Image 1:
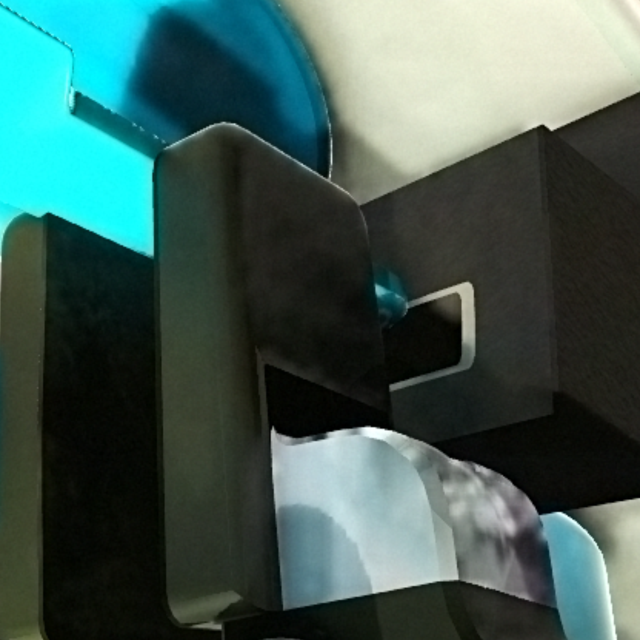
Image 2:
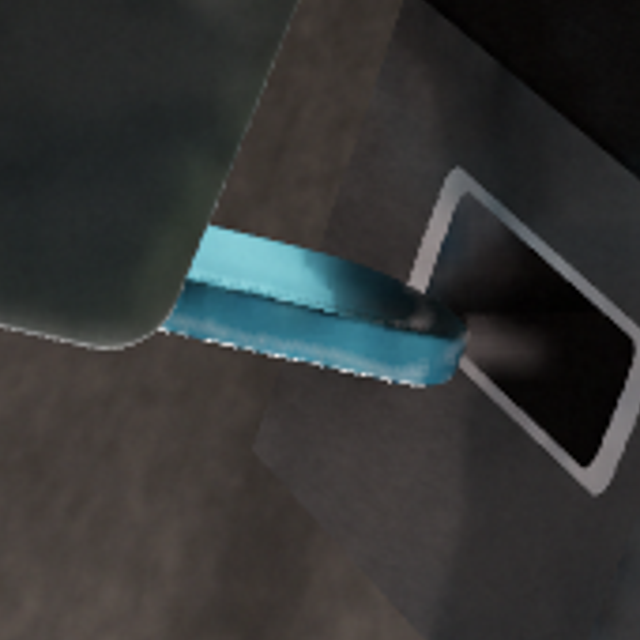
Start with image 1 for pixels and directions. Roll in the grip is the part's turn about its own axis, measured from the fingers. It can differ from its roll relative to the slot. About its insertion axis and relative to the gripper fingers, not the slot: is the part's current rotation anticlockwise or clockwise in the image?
anticlockwise
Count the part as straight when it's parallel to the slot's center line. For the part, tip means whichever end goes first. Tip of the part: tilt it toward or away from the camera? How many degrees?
Toward, 13°
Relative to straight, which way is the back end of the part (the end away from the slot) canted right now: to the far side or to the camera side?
Camera side
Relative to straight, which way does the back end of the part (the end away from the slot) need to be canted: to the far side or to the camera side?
Far side
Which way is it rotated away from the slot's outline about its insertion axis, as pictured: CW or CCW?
CCW
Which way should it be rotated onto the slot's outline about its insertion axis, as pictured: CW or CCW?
CW
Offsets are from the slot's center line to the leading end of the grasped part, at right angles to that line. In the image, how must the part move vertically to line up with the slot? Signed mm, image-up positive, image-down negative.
-2 mm
